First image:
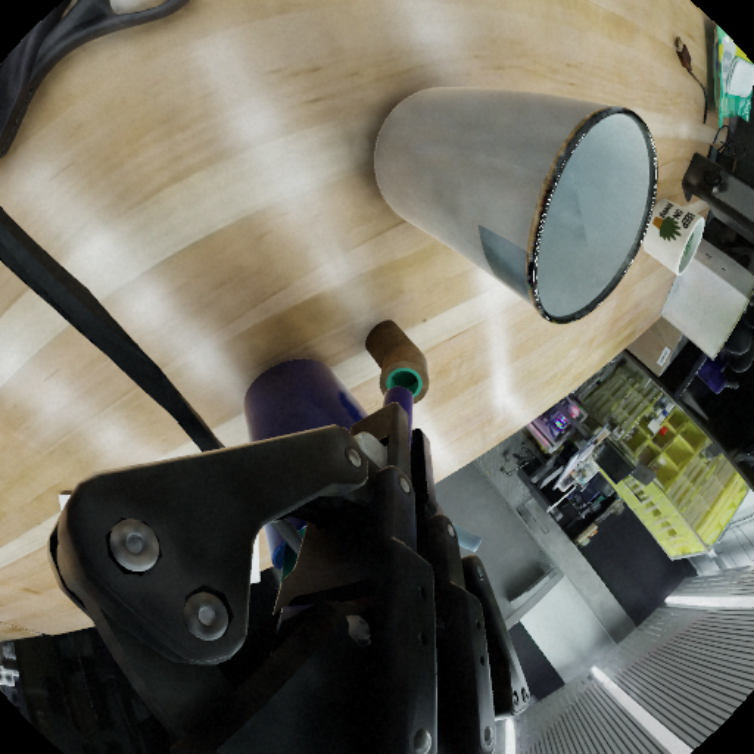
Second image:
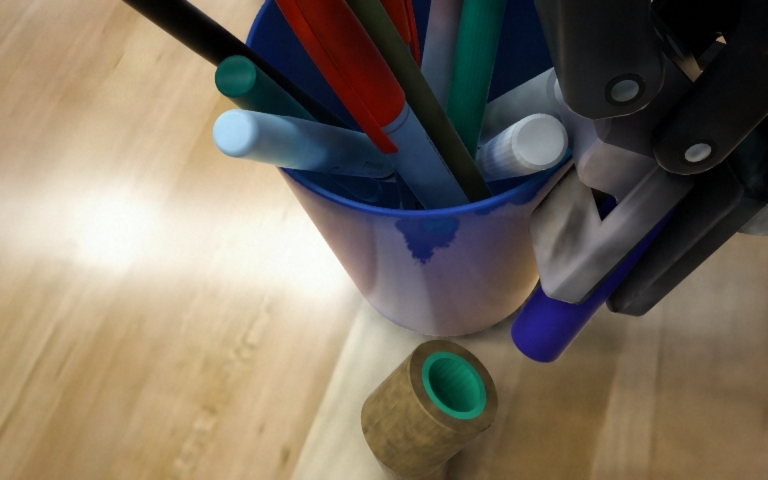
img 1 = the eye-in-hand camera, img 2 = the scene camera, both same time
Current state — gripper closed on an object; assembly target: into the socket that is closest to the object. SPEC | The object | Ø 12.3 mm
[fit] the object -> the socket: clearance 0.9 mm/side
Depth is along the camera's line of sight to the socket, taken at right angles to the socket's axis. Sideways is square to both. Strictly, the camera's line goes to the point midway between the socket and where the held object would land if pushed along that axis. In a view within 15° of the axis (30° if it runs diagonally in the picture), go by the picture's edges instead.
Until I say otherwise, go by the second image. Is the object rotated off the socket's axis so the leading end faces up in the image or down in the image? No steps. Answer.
Down
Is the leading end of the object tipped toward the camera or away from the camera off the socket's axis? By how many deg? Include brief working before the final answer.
If it were straight, the object would be seen about 52° from end-on
It's seen about 52° from end-on
Its tail end leans 52 - 52 = 0°
So: 0°
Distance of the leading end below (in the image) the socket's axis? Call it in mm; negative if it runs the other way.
4.5
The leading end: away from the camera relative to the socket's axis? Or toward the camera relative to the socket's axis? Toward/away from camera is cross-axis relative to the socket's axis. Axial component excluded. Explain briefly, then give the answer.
The second image: leading end at (534, 341), socket at (454, 384)
The first image: leading end at (398, 397), socket at (404, 384)
Let g be the gap along the axis, d the offset away from the second image's camera, and s the offset downward in the second image
s ≈ 4.5 mm
In the second image it looks 19.2 mm out along the axis: 0.72 g + 0.7 d - 0.01 s = 19.2
In the first image it looks -2.0 mm across the axis (right is positive): -0.99 d + 0.16 s = -2.0
Solving: g = 24.1 mm, d = 2.7 mm
So: Away
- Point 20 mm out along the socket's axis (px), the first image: (403, 403)
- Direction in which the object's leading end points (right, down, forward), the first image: [0.11, -0.54, 0.83]
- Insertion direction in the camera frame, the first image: [0.09, -0.40, 0.91]
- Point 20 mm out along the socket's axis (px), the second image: (503, 340)
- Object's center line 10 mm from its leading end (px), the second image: (557, 311)
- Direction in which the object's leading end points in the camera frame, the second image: [-0.37, 0.70, 0.62]
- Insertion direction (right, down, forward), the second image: [-0.48, 0.59, 0.65]
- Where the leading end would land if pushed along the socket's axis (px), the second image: (473, 394)
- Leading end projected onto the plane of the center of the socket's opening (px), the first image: (400, 374)
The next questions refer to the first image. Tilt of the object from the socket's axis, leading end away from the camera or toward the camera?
Toward
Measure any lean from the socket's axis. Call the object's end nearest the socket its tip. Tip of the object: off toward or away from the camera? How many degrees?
Toward, 9°
